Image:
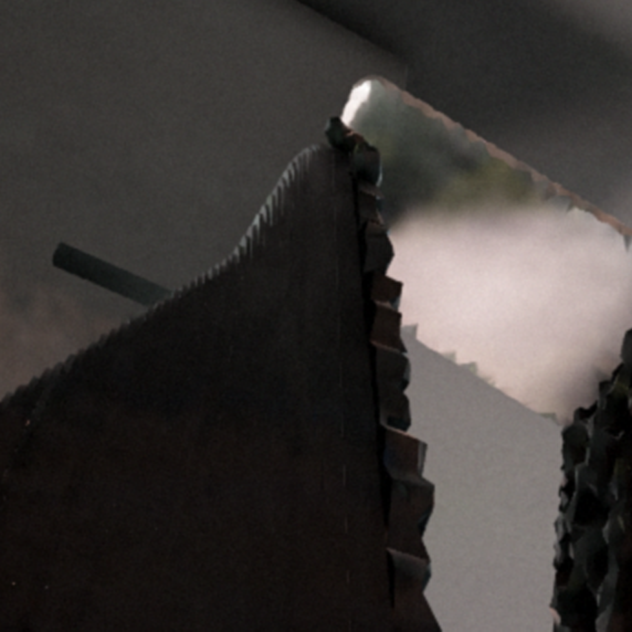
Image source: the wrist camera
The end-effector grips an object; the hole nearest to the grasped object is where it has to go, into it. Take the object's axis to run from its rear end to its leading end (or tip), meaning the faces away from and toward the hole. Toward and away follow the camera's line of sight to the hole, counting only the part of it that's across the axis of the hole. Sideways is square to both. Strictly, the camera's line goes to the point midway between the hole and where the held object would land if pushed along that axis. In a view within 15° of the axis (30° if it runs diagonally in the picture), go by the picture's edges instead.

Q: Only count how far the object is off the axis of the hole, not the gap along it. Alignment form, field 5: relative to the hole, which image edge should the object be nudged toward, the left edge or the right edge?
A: Left edge
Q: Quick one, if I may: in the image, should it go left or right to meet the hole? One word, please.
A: left
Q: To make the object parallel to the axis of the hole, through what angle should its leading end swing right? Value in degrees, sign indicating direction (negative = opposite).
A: -15
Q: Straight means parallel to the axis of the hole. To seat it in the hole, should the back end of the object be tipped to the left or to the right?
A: right
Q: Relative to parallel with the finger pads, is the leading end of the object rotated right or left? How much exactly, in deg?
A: 0 degrees
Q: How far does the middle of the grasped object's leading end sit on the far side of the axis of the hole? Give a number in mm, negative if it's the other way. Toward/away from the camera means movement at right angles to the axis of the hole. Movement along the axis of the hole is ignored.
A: -16
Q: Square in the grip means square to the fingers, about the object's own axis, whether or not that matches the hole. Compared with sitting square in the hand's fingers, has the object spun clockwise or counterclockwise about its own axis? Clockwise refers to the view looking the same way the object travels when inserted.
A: Clockwise
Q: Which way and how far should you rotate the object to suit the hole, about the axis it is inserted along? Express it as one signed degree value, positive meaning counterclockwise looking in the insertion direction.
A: +27°
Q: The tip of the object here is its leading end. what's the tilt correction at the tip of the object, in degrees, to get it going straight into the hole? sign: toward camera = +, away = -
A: -3°
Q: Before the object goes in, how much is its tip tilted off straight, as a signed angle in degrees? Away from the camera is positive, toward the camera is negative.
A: -3°
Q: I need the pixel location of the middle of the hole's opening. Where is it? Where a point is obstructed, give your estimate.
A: [193, 313]
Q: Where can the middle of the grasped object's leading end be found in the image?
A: [427, 343]
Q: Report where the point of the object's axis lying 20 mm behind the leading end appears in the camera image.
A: [519, 160]
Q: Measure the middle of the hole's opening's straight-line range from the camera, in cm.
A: 15.2 cm
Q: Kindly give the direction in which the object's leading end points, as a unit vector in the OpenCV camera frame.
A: [-0.39, 0.78, 0.49]
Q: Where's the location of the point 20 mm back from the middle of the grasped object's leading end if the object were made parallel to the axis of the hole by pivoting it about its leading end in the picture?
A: [570, 206]
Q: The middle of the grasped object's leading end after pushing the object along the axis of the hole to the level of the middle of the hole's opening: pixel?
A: [246, 518]
